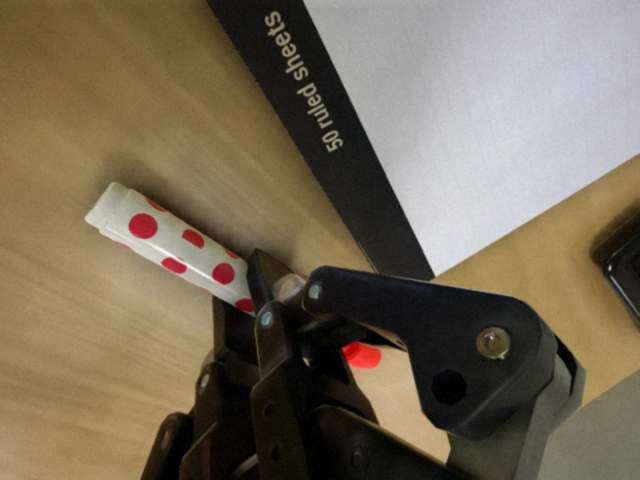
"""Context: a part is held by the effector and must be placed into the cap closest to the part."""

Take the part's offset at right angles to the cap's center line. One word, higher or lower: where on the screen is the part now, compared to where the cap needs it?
lower
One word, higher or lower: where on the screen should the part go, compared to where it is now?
higher
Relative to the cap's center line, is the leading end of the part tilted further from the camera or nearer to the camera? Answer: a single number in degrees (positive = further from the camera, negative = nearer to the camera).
0.6
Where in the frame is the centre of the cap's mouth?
(349, 343)
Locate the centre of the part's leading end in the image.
(345, 346)
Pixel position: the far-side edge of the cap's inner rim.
(341, 338)
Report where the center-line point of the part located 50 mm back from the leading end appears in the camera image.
(269, 301)
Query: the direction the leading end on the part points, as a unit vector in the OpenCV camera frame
[0.67, 0.53, 0.51]
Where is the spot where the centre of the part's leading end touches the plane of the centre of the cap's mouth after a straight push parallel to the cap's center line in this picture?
(347, 347)
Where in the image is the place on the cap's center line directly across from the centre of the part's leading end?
(346, 342)
